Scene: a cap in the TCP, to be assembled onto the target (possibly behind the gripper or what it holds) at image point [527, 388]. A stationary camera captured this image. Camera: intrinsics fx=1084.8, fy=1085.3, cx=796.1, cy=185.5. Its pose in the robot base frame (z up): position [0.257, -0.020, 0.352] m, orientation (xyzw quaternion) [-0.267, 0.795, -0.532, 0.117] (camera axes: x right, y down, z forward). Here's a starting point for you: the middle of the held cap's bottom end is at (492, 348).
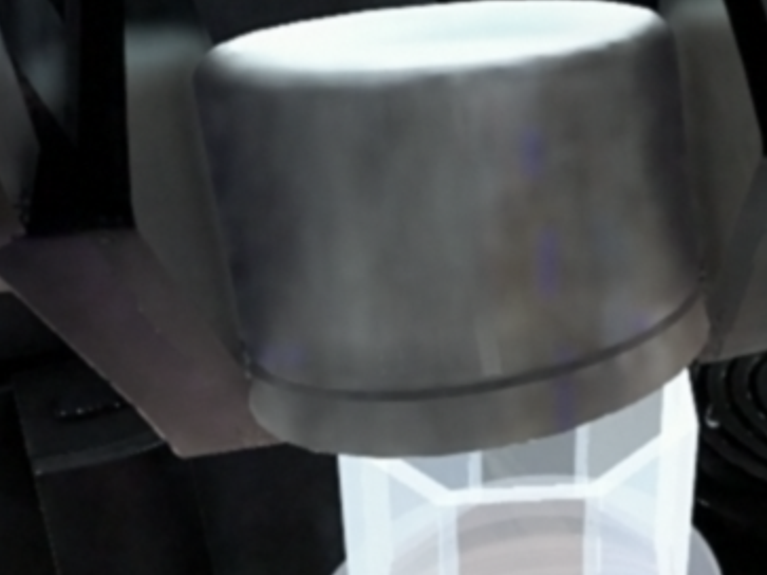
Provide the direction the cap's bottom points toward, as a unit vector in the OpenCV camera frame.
[0.05, 0.95, 0.30]
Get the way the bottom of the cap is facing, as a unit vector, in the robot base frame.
[-0.18, 0.01, -0.98]
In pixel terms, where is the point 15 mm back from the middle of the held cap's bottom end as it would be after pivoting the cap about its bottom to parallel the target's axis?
(488, 159)
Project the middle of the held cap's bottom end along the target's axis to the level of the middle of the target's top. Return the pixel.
(493, 393)
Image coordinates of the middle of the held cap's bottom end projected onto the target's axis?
(527, 343)
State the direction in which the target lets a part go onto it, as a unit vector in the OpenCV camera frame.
[-0.10, 0.91, 0.41]
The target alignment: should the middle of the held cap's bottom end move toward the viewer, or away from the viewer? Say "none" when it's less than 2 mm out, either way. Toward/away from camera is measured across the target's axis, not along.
none
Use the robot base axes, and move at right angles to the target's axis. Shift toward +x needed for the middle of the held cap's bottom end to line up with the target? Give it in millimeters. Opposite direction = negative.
-1.3
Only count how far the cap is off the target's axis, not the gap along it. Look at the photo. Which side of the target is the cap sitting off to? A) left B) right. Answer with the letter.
A
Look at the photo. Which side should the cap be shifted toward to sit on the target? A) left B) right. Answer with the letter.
B
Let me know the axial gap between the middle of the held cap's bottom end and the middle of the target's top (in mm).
3.9 mm
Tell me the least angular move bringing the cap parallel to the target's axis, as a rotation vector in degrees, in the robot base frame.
[-1, -11, 0]
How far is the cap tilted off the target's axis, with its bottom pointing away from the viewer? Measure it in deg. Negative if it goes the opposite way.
-8
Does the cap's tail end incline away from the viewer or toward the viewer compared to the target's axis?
Away
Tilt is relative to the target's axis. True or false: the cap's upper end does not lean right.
true
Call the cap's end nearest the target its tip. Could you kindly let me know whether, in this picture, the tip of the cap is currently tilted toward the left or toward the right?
The tip is tilted toward the right.
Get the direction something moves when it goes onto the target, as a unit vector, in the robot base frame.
[0.00, 0.00, -1.00]
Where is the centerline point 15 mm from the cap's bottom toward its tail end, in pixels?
(463, 150)
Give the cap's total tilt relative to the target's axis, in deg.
11 deg
